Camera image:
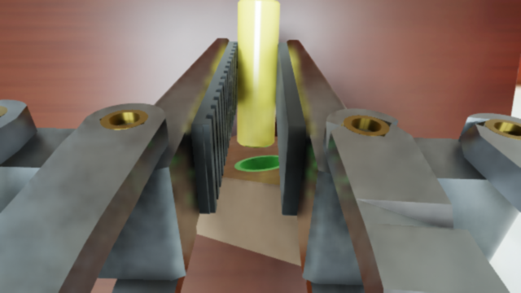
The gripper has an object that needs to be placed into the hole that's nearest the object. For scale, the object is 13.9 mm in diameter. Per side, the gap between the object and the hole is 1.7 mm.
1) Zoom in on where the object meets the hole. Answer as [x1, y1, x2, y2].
[180, 40, 390, 250]
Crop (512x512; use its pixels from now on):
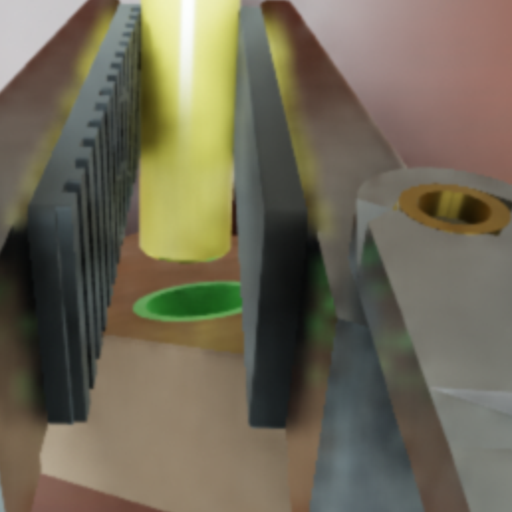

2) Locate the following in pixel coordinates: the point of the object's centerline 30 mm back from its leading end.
(189, 58)

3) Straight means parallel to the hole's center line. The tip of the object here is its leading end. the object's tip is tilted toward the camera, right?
no

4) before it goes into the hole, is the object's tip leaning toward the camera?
no

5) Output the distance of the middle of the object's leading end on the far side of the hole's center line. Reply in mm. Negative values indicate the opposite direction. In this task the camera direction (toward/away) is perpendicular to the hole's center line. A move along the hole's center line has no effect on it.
0.3

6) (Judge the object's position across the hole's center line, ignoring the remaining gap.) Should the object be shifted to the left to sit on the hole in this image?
No

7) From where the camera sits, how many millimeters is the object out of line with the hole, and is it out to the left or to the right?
1.8 mm, to the left

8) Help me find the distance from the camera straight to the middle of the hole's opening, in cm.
11.9 cm

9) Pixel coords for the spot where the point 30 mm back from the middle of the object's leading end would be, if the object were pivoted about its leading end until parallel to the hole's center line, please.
(162, 59)

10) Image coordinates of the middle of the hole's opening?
(201, 299)

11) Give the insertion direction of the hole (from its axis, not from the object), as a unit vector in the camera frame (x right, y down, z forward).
[0.11, 0.97, 0.22]

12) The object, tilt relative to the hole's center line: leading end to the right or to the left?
left

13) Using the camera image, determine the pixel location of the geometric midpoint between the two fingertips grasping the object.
(188, 79)

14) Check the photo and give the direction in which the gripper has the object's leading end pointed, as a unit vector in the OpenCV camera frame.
[-0.03, 0.95, 0.31]
